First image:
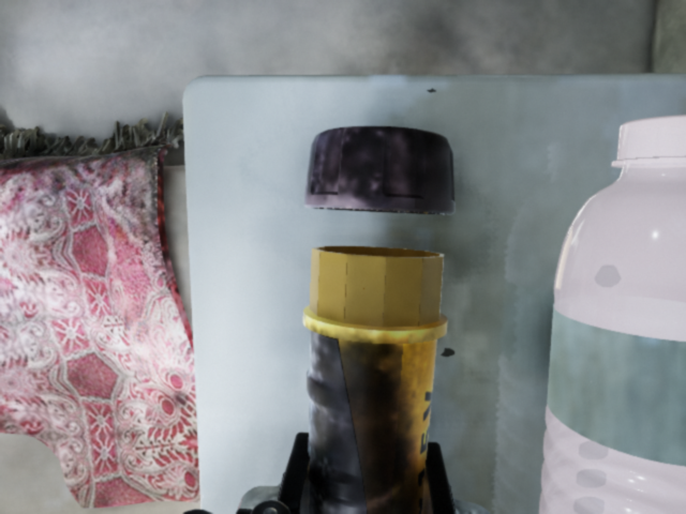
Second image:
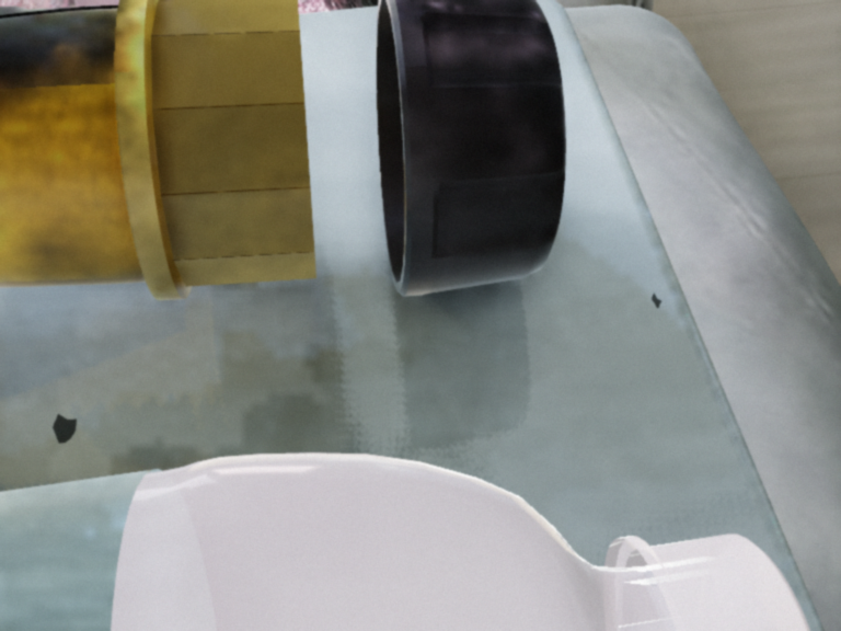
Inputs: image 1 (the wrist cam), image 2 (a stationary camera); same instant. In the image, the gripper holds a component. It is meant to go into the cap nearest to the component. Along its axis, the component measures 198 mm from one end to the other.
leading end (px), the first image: (378, 251)
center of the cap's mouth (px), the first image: (378, 211)
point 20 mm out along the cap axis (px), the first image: (375, 267)
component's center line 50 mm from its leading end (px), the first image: (370, 390)
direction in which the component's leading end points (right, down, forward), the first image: [0.05, -0.99, -0.09]
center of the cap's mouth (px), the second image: (389, 144)
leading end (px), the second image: (307, 140)
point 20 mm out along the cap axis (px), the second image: (270, 150)
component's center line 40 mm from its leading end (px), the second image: (59, 152)
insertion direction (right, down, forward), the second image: [0.99, -0.07, 0.11]
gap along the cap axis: 14 mm
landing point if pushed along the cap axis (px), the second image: (389, 136)
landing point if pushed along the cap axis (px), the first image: (380, 211)

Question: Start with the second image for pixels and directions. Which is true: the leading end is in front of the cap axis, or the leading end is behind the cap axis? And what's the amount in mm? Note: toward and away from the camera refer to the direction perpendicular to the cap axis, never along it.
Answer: in front, 2 mm

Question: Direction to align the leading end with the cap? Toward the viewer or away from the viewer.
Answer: away

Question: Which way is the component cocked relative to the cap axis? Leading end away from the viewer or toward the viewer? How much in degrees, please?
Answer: 0 deg
